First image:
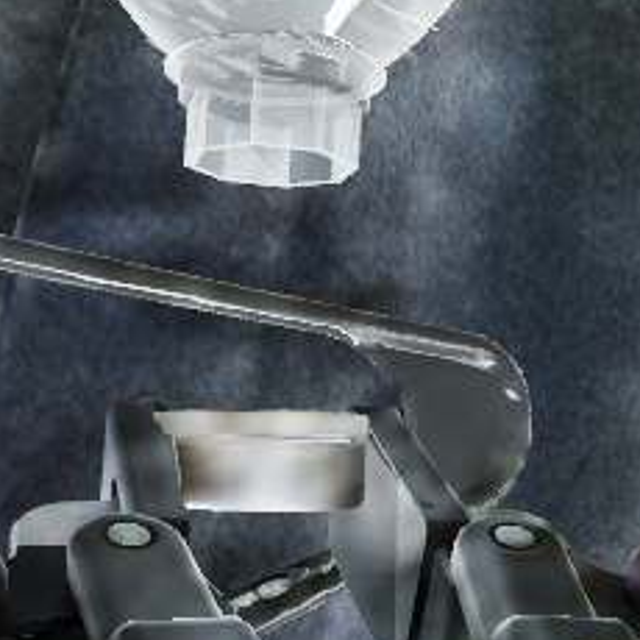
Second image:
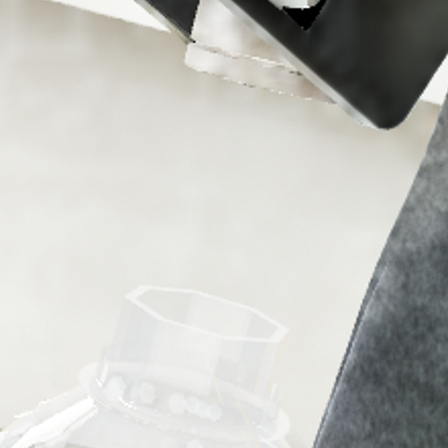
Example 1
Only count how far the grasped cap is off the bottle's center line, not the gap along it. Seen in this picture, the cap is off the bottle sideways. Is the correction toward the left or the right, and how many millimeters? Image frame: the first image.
Toward the left, 0.7 mm
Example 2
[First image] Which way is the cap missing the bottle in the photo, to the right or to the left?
It's missing it to the right.
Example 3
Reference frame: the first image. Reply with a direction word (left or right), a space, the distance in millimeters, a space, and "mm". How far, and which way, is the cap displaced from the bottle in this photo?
right 0.7 mm
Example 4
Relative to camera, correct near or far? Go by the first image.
Near
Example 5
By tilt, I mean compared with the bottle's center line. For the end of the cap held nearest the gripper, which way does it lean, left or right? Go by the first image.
right
